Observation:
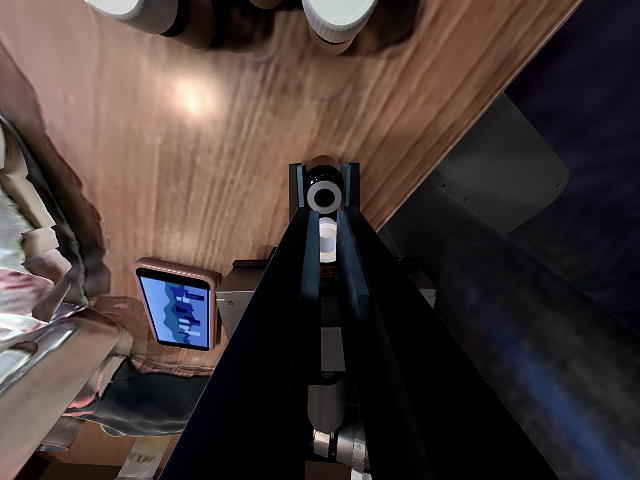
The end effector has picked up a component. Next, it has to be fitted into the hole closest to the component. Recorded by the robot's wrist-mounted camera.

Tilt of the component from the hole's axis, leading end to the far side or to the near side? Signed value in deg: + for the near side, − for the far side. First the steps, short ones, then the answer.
If it were straight, the component would be seen about 32° from end-on
It's seen about 28° from end-on
Its tail end leans 32 - 28 = 4° to the near side, so its leading end points to the far side
Answer: -4
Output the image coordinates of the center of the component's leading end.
(325, 228)
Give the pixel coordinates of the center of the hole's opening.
(324, 198)
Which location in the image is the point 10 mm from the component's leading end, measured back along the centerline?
(326, 240)
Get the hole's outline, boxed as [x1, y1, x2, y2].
[314, 189, 334, 208]
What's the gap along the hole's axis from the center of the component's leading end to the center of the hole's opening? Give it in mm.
29.7 mm
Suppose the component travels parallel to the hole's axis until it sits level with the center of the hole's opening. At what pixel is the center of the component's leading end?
(324, 198)
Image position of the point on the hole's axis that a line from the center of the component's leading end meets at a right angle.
(326, 228)
